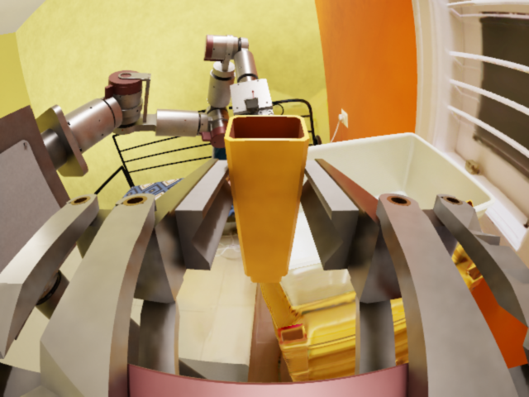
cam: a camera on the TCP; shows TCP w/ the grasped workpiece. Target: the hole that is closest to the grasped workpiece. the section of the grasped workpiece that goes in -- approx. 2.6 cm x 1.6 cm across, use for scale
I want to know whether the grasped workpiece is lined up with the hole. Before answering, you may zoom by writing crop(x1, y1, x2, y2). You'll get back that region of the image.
crop(160, 160, 370, 370)
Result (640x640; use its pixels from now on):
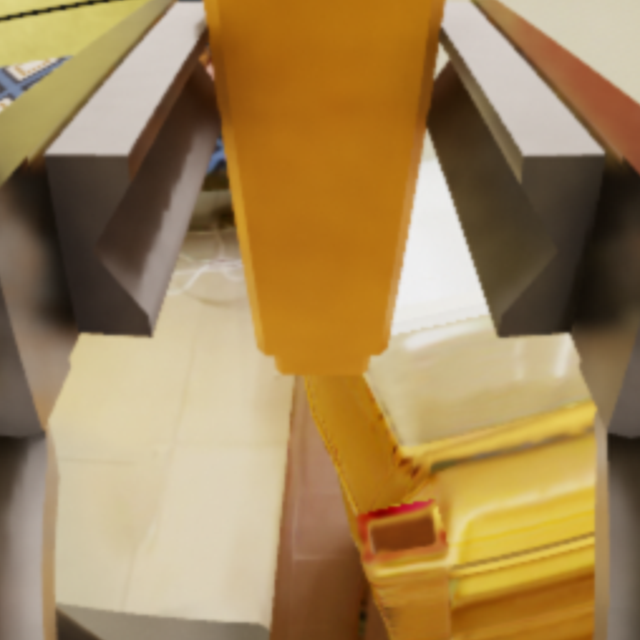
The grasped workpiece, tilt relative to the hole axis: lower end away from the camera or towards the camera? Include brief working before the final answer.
If it were straight, the grasped workpiece would be seen about 39° from end-on
It's seen about 25° from end-on
Its top leans 39 - 25 = 14° towards the camera, so its lower end points away from the camera
Answer: away
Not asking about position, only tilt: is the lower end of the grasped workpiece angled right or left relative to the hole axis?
left
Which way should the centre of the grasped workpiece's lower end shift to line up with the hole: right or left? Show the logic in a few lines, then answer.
Lower end at (322, 349), hole at (401, 532)
Gap along the axis ≈ 124.2 mm
Pushed straight in, it lands at (368, 524)
Its miss has a component of 30.7 px left
Scale that way ≈ 2.42 px/mm
Offset = 30.7 / 2.42 = 12.7 mm
Answer: right
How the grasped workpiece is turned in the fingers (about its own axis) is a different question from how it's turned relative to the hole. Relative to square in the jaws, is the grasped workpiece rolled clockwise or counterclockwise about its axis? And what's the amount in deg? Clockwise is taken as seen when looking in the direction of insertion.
0°
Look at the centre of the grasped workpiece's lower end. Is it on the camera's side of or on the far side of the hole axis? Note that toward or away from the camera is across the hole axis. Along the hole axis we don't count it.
far side
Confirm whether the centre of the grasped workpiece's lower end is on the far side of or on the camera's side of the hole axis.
far side
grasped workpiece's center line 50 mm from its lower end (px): (322, 258)
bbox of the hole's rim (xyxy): [366, 508, 438, 555]
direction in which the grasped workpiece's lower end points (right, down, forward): [0.00, 0.68, 0.73]
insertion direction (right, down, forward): [0.16, 0.83, 0.54]
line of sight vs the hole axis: 24°
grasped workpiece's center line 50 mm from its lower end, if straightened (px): (289, 222)
